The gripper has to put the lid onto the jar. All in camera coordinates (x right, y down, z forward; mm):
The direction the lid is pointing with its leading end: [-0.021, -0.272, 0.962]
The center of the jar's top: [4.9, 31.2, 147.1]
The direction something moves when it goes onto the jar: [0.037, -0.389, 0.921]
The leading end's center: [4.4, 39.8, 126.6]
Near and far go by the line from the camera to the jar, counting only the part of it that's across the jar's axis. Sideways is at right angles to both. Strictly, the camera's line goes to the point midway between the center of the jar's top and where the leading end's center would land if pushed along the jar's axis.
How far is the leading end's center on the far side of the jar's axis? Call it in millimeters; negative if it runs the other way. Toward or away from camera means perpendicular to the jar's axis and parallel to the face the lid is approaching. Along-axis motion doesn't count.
0
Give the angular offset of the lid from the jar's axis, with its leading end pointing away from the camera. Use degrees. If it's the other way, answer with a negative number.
7
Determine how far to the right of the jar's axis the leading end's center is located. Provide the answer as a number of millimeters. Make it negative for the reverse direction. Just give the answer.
0
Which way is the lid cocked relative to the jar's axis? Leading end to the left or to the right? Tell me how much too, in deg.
Left, 3°
